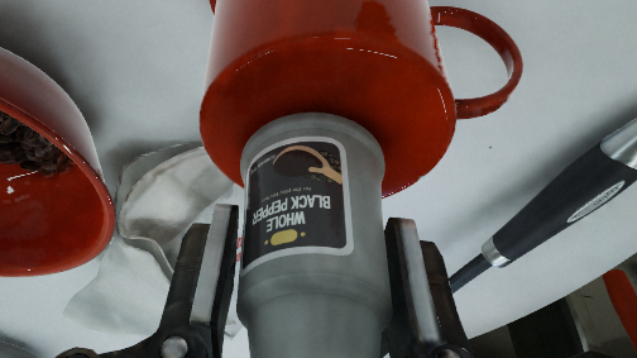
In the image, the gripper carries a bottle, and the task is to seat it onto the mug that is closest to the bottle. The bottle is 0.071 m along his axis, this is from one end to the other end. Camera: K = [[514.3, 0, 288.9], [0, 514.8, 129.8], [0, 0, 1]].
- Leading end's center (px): (312, 164)
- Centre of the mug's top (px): (325, 141)
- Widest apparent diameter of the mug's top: 253 px
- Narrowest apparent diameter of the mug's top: 169 px
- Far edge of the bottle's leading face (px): (313, 208)
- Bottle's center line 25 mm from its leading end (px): (313, 229)
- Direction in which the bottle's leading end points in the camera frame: [0.02, -0.69, 0.72]
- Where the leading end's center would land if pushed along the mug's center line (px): (312, 157)
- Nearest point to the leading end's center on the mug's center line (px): (325, 148)
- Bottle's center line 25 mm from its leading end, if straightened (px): (312, 233)
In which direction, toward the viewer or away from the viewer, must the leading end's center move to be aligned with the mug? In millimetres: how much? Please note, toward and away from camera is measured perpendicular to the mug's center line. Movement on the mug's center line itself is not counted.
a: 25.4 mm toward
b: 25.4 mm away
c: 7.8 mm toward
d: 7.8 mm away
c
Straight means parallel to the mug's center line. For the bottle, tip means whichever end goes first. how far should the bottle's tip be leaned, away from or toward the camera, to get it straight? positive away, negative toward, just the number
-4°
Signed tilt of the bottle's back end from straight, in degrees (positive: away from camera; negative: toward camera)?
-4°
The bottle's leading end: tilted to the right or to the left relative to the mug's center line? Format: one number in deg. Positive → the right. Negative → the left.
-1
